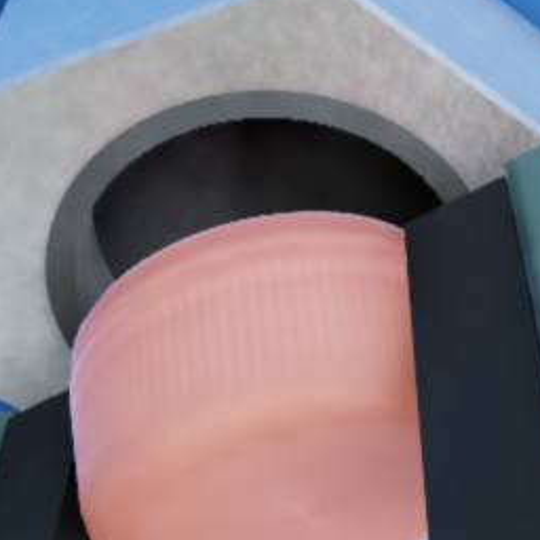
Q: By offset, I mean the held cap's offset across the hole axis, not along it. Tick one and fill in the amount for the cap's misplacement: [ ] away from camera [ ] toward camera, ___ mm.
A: Toward camera, 2.1 mm
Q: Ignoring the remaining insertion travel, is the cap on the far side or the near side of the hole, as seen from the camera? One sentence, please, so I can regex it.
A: It is on the near side.
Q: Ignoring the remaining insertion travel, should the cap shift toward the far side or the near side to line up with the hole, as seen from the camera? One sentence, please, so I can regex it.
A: It should shift toward the far side.
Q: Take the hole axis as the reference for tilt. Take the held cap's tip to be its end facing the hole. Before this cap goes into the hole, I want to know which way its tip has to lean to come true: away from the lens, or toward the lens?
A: Away from the lens
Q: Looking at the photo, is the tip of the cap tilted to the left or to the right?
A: To the left.
